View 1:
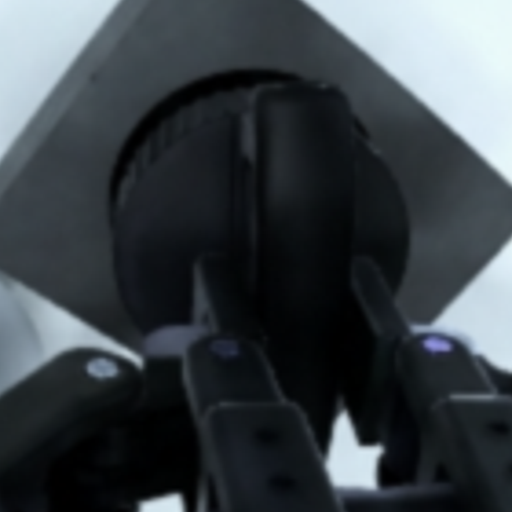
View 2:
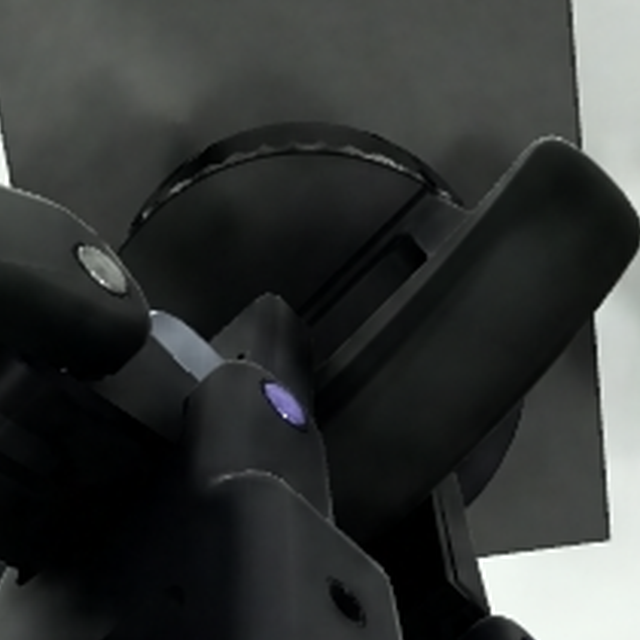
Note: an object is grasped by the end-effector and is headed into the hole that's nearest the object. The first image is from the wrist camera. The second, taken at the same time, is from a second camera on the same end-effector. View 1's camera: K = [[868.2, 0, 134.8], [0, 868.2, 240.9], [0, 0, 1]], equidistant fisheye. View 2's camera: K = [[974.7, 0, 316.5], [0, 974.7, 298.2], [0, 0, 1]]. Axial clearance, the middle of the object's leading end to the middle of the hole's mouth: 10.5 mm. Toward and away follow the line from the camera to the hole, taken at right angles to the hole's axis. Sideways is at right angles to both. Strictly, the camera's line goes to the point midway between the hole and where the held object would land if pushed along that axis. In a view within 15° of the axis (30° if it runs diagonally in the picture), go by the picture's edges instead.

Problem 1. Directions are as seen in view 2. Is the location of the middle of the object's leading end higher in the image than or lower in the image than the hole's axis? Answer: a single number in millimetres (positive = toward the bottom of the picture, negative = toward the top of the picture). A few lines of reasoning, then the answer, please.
Leading end at (305, 336), hole at (304, 319)
Gap along the axis ≈ 10.5 mm
Pushed straight in, it lands at (304, 323)
Its miss has a component of 4.1 px toward the bottom of the picture
Scale that way ≈ 5.25 px/mm
Offset = 4.1 / 5.25 = 0.8 mm
Answer: 0.8

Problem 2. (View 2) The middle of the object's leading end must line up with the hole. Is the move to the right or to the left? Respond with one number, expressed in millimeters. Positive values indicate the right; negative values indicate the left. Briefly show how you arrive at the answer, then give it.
Leading end at (305, 336), hole at (304, 319)
Gap along the axis ≈ 10.5 mm
Pushed straight in, it lands at (304, 323)
Its miss has a component of 0.6 px to the left
Scale that way ≈ 5.37 px/mm
Offset = 0.6 / 5.37 = 0.1 mm
Answer: 0.1
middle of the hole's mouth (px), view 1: (247, 204)
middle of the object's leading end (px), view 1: (252, 218)
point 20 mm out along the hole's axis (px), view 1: (260, 237)
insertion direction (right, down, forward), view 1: [-0.04, -0.44, 0.90]
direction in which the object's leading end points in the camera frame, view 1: [-0.01, -0.41, 0.91]
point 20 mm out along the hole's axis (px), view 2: (307, 344)
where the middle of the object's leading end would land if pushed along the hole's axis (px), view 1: (245, 201)

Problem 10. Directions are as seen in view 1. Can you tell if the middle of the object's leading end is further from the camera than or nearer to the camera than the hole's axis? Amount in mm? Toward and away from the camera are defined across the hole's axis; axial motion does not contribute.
nearer, 0.8 mm
